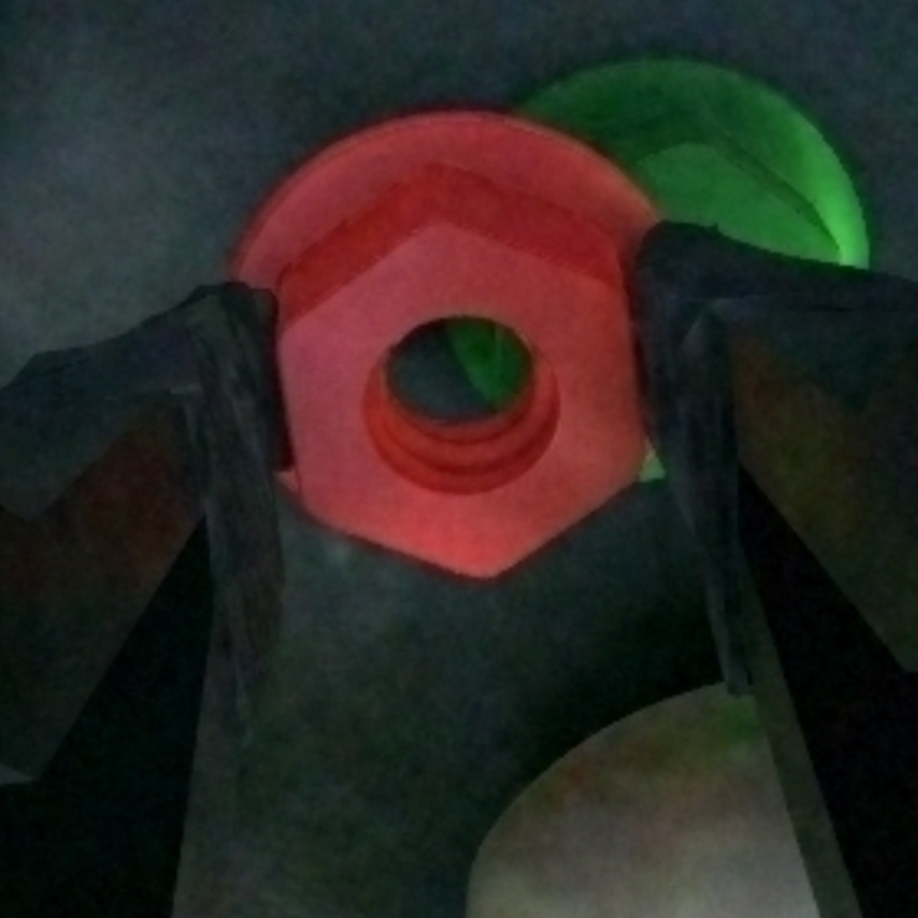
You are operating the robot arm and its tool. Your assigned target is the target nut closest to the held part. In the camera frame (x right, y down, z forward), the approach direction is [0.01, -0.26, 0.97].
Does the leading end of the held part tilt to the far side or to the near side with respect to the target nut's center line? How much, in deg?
Near side, 4.0°
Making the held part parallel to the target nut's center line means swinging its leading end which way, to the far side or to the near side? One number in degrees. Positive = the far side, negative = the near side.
+4.0
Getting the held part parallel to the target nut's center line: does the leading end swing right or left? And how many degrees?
Right, 0.4°
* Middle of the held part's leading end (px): (456, 331)
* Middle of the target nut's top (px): (670, 315)
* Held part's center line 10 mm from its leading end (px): (460, 387)
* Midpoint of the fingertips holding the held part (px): (458, 337)
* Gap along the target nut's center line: 1.5 mm
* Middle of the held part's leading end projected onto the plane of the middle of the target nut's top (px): (456, 324)
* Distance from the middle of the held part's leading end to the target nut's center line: 15.8 mm
